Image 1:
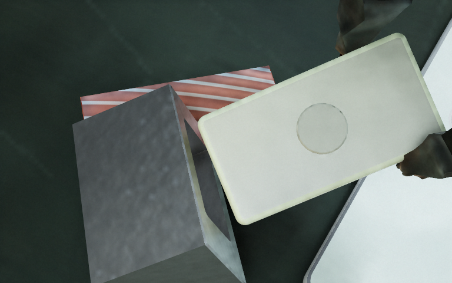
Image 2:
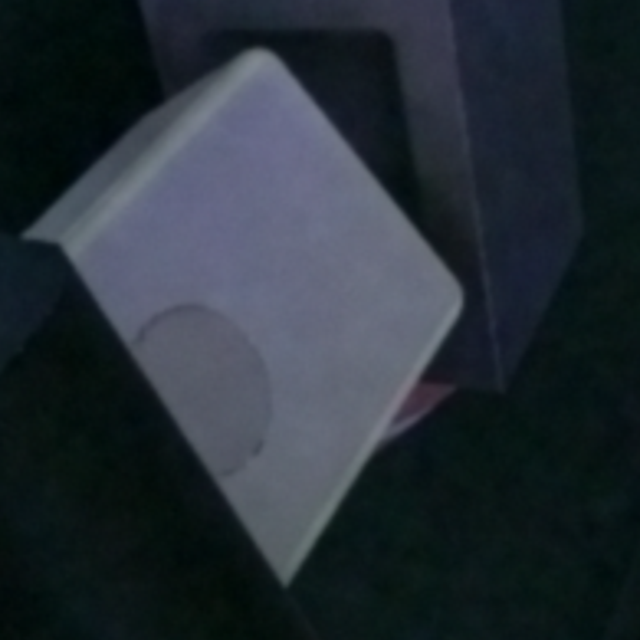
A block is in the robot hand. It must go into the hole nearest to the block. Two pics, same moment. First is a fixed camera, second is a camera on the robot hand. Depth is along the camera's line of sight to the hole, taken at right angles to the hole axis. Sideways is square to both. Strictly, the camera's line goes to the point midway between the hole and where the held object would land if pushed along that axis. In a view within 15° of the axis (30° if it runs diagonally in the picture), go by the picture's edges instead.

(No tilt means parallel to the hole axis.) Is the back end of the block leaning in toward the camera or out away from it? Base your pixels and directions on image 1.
away
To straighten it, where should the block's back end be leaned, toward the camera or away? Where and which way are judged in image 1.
It should be leaned toward the camera.
